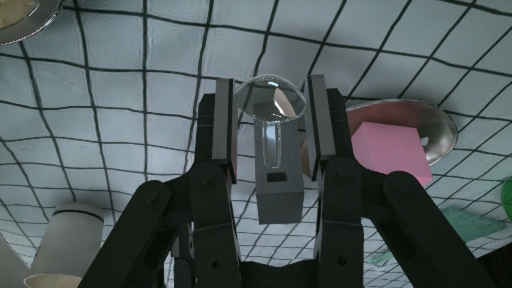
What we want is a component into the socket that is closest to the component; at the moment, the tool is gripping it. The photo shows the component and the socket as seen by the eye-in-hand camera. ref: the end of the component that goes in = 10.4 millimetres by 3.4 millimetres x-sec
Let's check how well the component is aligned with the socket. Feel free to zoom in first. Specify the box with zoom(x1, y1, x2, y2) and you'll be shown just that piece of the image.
zoom(220, 120, 320, 220)
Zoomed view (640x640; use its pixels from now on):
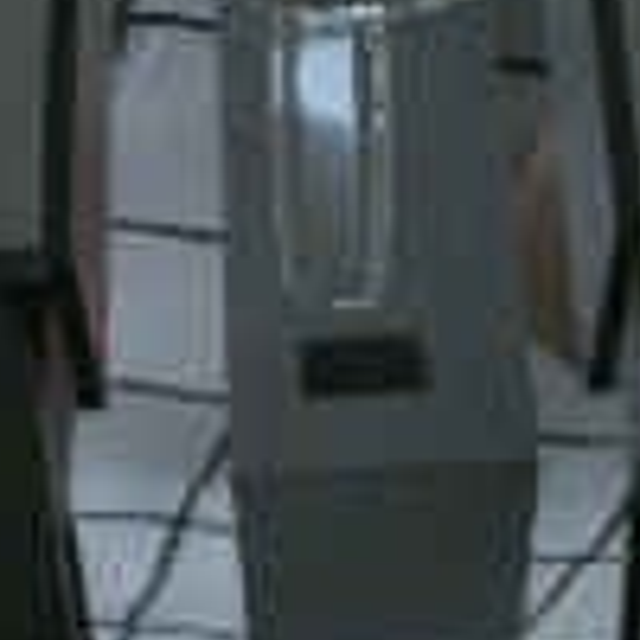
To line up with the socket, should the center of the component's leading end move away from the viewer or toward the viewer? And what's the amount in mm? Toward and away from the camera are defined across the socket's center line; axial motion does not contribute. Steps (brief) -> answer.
Leading end at (335, 292), socket at (361, 364)
Gap along the axis ≈ 5.5 mm
Pushed straight in, it lands at (336, 318)
Its miss has a component of 46.9 px away from the viewer
Scale that way ≈ 8.12 px/mm
Offset = 46.9 / 8.12 = 5.8 mm
Final answer: toward, 5.8 mm
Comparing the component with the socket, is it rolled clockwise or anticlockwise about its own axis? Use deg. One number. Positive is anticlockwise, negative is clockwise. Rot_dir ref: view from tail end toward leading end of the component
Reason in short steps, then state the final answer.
Across its leading end, its midline runs from (300, 288) to (370, 295)
Matched to the socket, that would run from (300, 293) to (370, 290)
So it's rolled about 9° clockwise
Final answer: -9
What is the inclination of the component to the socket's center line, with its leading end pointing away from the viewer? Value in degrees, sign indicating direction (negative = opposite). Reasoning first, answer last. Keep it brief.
Leading end at (335, 292)
50 mm back along its center line: (333, 138)
If it were straight, that would be at (327, 5)
The difference has a component of 121.5 px toward the viewer
At about 9.16 px/mm, that's 121.5 / 9.16 = 13.3 mm
Its tail end leans asin(13.3 / 50) = 15° that way, so its leading end points away from the viewer
Final answer: +15
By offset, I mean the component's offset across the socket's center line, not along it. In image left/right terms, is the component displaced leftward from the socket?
Yes
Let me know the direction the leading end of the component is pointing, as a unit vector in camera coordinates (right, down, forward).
[0.04, 0.32, 0.95]
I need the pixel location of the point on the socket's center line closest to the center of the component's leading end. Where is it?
(361, 339)
